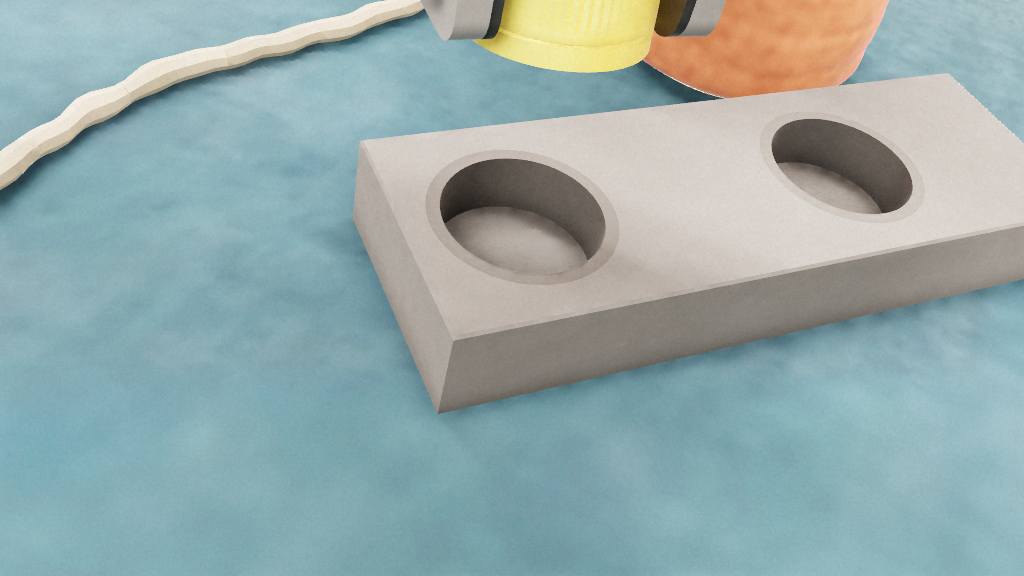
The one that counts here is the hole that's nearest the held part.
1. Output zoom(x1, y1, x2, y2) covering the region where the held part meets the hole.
zoom(250, 0, 650, 400)
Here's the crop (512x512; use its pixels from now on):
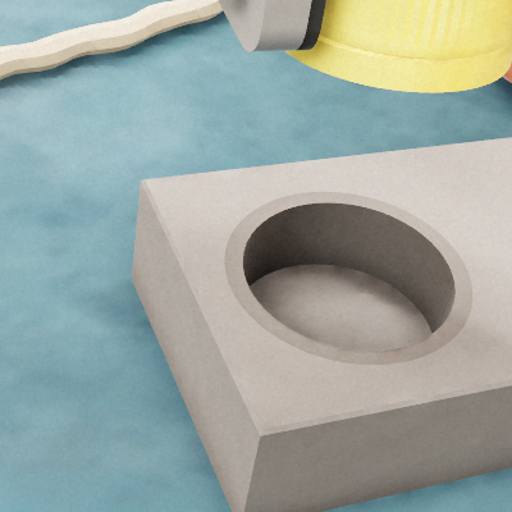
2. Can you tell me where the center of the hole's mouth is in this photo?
(350, 272)
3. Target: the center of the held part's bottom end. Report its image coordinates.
(389, 38)
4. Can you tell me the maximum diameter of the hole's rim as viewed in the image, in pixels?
216
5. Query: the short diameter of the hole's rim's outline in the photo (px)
142
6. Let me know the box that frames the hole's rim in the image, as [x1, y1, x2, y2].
[243, 202, 455, 350]
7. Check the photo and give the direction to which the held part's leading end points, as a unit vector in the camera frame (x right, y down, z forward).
[-0.14, 0.80, 0.59]
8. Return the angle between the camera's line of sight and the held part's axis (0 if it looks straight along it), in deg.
68
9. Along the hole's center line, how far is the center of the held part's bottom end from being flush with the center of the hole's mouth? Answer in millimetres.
37.8 mm
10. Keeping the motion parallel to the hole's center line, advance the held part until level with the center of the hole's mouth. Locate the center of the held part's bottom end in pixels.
(333, 272)
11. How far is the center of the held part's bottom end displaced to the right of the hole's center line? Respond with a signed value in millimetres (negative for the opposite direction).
-2.3
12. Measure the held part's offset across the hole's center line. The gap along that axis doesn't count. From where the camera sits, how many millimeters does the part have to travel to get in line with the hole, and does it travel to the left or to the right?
2.3 mm, to the right
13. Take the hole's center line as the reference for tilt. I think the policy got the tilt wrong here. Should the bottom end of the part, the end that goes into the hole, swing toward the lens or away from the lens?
away
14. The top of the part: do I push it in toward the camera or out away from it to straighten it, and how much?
In toward the camera, 9 degrees
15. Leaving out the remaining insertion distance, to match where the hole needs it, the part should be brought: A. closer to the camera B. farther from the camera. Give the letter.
B
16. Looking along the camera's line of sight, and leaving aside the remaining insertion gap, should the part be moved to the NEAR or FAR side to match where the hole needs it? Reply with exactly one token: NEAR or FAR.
FAR
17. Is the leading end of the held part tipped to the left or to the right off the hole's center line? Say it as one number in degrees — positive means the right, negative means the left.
4
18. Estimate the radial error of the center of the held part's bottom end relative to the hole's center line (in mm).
2.5
